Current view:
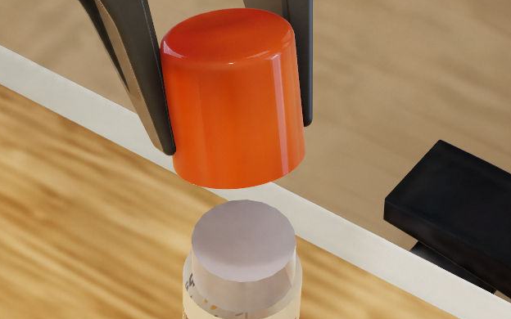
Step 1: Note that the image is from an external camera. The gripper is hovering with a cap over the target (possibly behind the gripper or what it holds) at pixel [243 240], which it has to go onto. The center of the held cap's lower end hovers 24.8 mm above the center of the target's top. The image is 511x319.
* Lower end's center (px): (239, 157)
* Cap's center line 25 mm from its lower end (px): (225, 45)
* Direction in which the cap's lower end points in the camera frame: [0.08, 0.87, 0.49]
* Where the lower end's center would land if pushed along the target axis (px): (239, 233)
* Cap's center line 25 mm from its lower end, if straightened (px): (239, 74)
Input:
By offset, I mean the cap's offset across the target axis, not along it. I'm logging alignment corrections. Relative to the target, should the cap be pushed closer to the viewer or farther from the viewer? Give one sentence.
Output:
It should be pushed closer to the viewer.
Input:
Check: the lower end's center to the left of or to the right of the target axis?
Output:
Left
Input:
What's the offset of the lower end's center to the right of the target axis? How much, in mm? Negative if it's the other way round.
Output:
-0.9
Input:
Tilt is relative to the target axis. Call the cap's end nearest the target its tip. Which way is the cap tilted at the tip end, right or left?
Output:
Right
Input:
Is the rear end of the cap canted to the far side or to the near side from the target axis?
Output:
Far side
